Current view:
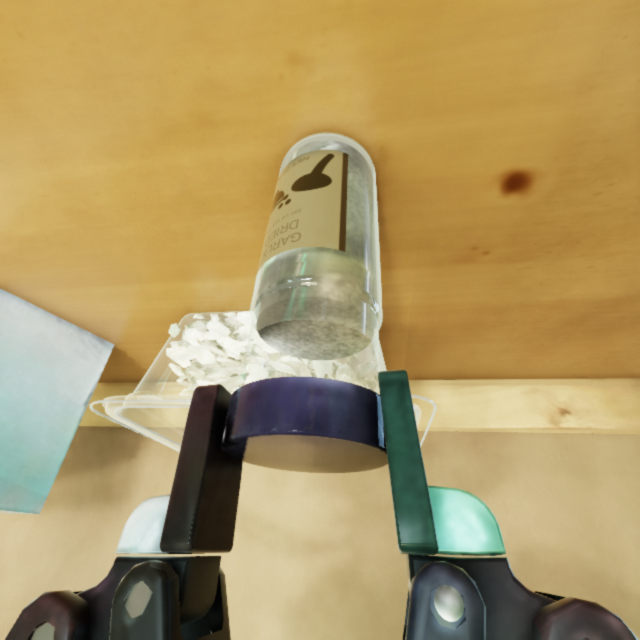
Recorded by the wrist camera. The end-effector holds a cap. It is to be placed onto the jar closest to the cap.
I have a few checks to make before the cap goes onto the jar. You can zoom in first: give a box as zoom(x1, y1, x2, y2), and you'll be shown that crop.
zoom(180, 260, 420, 500)
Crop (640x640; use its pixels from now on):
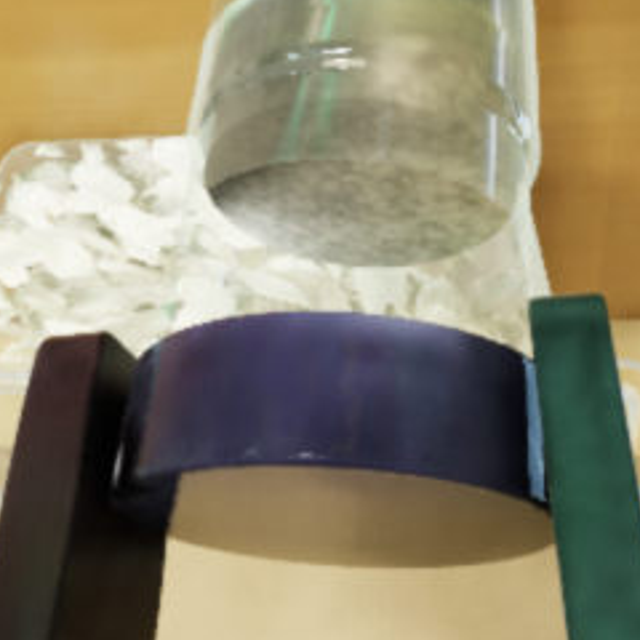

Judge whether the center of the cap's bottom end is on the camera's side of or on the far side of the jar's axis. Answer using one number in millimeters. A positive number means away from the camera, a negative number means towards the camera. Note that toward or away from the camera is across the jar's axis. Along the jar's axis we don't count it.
3

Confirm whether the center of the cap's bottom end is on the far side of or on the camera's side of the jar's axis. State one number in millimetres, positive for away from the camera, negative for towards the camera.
3

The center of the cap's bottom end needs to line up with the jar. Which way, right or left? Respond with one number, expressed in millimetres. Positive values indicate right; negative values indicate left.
0

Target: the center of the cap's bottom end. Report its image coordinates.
(347, 397)

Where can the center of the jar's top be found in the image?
(359, 194)

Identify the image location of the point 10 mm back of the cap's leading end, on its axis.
(340, 495)

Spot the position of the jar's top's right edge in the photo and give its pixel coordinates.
(516, 207)

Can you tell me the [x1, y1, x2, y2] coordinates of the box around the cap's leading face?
[134, 309, 562, 458]

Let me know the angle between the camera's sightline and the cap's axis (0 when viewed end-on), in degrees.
71.1 degrees

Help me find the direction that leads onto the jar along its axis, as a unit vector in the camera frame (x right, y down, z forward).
[0.06, -0.83, 0.56]

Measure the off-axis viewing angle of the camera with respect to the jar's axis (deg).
58.2 degrees

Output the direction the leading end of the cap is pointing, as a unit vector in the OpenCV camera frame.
[0.05, -0.83, 0.55]

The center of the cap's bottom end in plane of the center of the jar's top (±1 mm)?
No

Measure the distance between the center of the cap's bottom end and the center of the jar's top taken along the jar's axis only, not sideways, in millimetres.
23 mm

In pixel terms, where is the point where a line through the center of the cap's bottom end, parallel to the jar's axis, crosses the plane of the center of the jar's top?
(362, 208)
